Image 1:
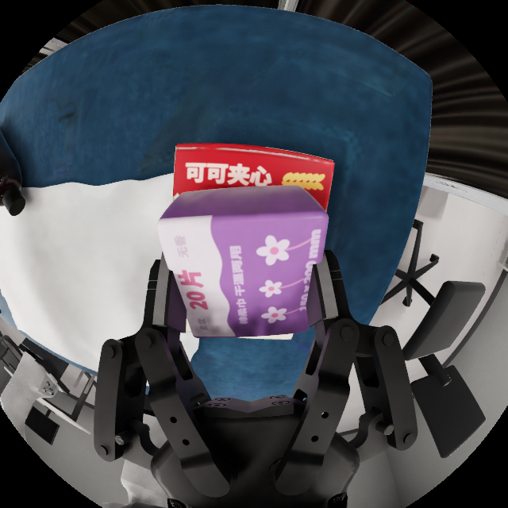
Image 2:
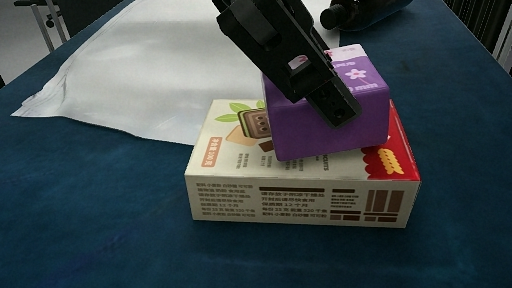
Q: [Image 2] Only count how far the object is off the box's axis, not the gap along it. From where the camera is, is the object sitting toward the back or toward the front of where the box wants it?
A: back
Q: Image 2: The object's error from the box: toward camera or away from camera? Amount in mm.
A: Away from camera, 2.5 mm.
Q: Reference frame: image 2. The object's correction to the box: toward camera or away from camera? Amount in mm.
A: Toward camera, 2.5 mm.
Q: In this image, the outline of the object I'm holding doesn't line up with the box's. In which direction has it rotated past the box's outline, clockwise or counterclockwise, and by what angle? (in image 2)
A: Counterclockwise, 9°.
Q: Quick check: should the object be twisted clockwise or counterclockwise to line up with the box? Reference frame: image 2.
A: clockwise
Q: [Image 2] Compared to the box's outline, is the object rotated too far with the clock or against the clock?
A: against
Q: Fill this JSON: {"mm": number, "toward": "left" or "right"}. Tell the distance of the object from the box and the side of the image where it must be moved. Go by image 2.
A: {"mm": 15.4, "toward": "left"}
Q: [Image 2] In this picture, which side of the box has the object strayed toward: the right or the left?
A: It has strayed toward the right.
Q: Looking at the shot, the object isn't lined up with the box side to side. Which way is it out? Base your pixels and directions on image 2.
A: Right
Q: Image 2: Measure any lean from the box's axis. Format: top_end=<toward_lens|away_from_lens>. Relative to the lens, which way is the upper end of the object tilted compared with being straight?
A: top_end=toward_lens
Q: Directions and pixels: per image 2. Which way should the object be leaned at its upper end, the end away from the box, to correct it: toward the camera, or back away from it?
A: Back away from it
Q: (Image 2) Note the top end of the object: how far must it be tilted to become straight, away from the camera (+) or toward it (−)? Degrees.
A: 2°
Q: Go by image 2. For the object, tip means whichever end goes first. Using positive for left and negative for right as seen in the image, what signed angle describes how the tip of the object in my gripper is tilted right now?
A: -7°
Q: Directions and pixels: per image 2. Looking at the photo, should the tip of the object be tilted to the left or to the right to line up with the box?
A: To the left.
